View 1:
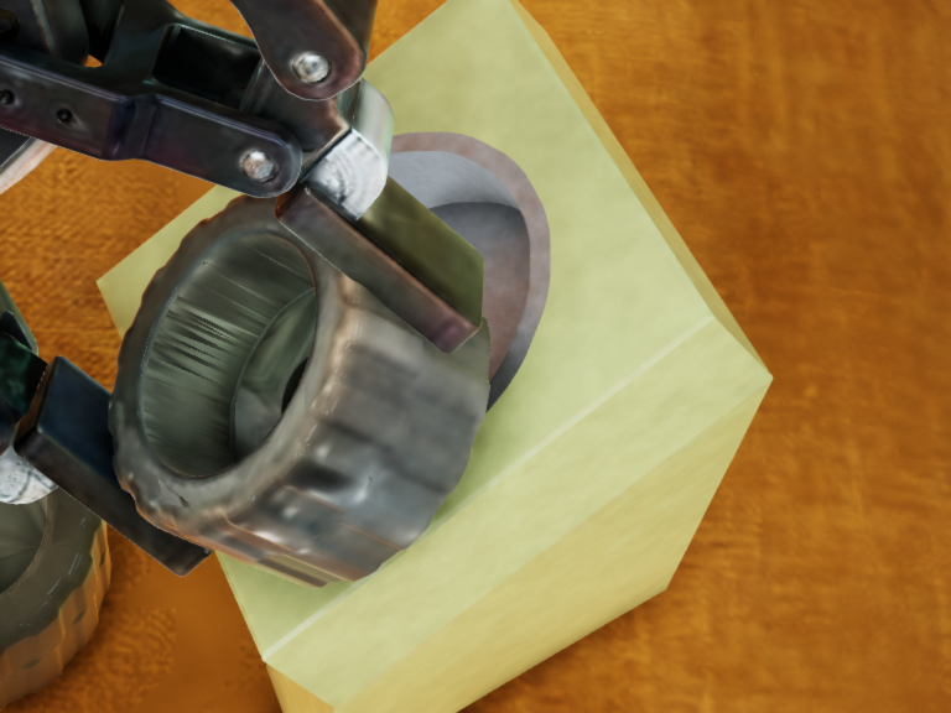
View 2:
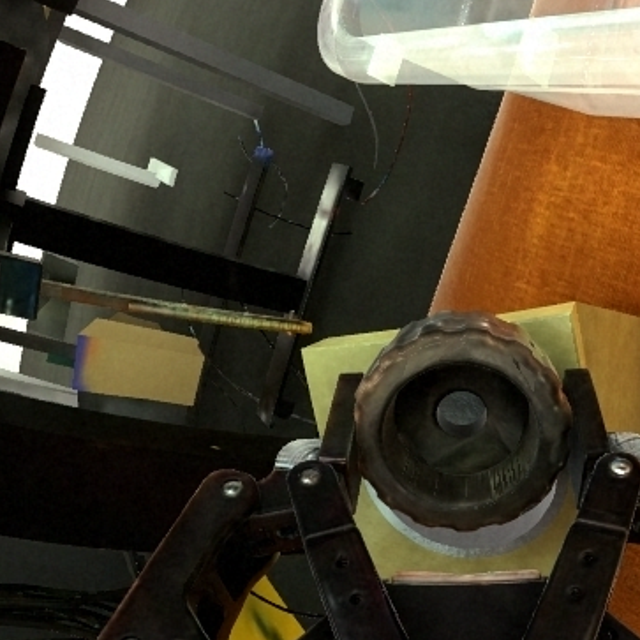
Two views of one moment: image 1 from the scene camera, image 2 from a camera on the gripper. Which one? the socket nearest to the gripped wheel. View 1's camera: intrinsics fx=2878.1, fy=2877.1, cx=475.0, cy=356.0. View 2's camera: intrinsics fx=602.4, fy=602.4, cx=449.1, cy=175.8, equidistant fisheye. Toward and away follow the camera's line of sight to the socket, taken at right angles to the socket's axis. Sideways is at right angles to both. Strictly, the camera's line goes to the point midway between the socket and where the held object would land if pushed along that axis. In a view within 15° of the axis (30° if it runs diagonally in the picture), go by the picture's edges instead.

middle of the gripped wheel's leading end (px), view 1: (359, 415)
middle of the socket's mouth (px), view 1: (369, 310)
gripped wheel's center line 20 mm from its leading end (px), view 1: (272, 375)
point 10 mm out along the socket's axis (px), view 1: (338, 284)
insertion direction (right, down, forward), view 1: [0.50, 0.45, 0.74]
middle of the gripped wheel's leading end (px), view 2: (462, 403)
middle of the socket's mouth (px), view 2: (460, 468)
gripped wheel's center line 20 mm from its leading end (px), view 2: (461, 425)
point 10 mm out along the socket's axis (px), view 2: (452, 480)
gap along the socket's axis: 8.7 mm
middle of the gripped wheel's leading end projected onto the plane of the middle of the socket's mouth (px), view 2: (468, 395)
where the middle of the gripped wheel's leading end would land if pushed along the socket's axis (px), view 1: (387, 437)
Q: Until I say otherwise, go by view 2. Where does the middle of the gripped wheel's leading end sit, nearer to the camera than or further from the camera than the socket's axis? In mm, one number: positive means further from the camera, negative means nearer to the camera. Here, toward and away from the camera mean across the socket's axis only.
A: -24.1
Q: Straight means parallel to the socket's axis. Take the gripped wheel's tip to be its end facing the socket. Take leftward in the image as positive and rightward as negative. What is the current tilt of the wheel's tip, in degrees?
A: 11.0°
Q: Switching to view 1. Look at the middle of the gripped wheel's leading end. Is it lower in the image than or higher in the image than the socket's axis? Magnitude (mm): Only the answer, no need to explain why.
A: 14.7 mm lower
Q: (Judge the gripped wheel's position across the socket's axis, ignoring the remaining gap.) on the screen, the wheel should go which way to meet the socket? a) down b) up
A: b
